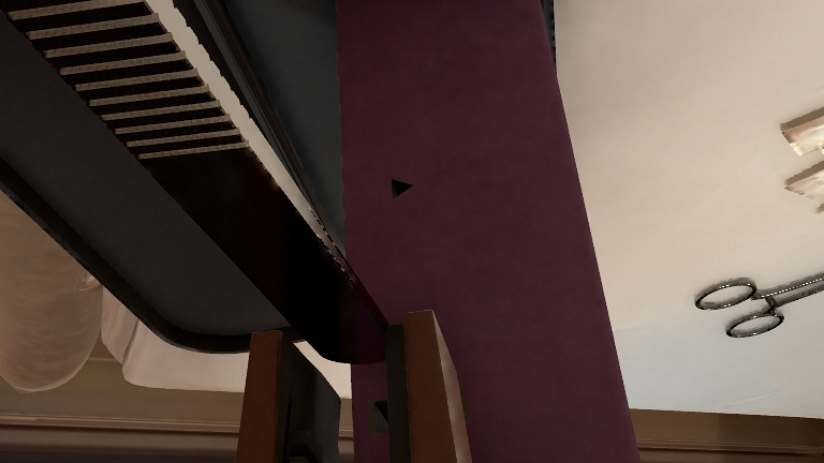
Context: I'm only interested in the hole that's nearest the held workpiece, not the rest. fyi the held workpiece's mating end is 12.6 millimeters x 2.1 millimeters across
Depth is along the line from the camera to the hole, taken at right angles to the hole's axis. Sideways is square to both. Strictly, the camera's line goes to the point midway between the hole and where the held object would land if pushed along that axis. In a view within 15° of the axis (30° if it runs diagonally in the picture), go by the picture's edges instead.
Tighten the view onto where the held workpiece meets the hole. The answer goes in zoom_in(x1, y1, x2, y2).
zoom_in(200, 173, 490, 463)
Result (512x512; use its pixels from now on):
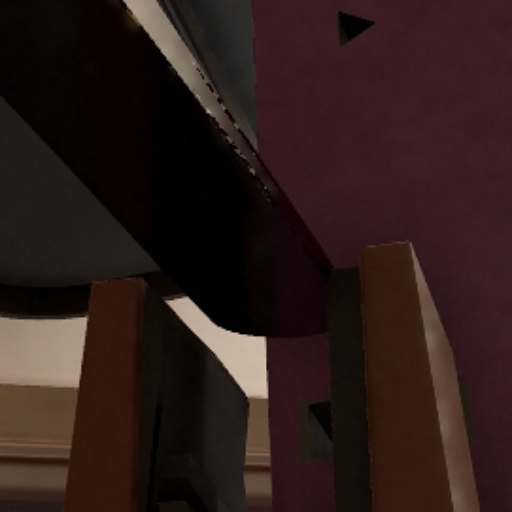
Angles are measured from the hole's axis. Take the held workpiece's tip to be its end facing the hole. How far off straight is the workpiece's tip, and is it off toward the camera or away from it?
6°, away from the camera
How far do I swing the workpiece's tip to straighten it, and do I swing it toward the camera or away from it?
6°, toward the camera
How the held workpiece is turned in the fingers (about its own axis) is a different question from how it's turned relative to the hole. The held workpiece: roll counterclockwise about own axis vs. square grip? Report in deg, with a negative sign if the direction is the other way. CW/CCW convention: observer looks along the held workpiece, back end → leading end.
-3
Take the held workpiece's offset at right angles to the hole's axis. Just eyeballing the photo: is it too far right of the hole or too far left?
It's too far left.
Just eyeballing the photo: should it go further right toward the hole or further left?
It should go further right.
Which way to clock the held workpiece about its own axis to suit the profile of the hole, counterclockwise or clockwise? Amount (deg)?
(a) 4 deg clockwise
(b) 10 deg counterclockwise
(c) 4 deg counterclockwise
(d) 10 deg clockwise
c
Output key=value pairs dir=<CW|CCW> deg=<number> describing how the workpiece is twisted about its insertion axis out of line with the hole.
dir=CW deg=4
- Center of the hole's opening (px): [383, 421]
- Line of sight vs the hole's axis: 21 deg
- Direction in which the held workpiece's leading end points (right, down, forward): [0.17, 0.41, 0.90]
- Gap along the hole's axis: 32 mm
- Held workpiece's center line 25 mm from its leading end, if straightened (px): [222, 206]
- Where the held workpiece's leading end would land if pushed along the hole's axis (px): [363, 436]
